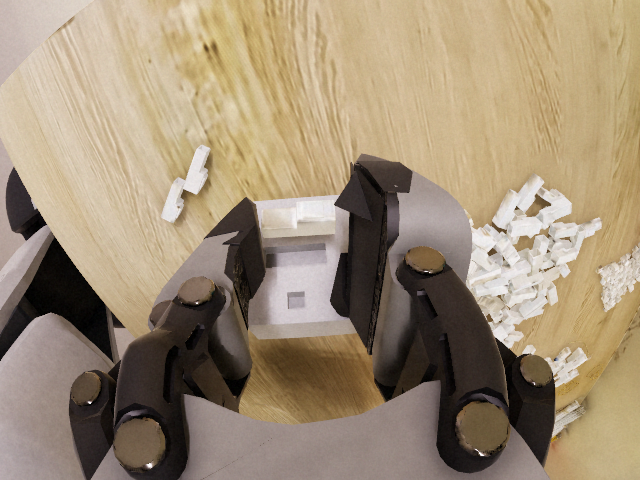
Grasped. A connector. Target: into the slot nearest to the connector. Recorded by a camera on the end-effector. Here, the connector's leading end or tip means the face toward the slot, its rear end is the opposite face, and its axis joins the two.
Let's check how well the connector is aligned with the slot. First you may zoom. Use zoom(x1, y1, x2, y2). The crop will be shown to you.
zoom(240, 170, 410, 340)
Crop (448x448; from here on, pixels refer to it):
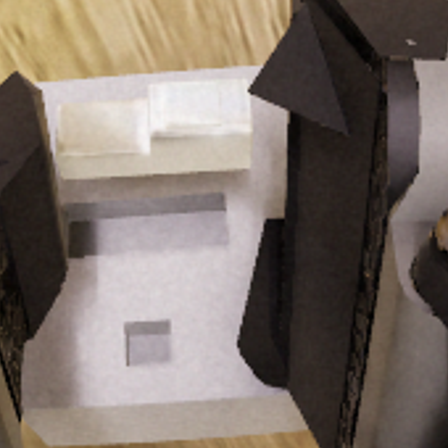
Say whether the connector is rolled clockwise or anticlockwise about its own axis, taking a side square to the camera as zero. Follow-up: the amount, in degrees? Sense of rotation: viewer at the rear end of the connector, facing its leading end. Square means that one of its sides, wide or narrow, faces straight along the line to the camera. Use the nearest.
3.8° clockwise
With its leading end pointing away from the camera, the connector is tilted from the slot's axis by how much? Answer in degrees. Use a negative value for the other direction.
-0.4
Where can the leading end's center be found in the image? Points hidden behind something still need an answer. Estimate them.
(155, 148)
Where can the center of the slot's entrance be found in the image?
(143, 225)
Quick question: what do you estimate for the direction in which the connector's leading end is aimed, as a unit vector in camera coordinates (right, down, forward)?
[0.01, 0.51, 0.86]
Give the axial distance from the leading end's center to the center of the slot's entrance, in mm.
21.4
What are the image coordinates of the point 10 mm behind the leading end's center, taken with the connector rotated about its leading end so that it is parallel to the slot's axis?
(148, 106)
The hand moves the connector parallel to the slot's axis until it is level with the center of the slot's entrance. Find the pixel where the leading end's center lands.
(167, 220)
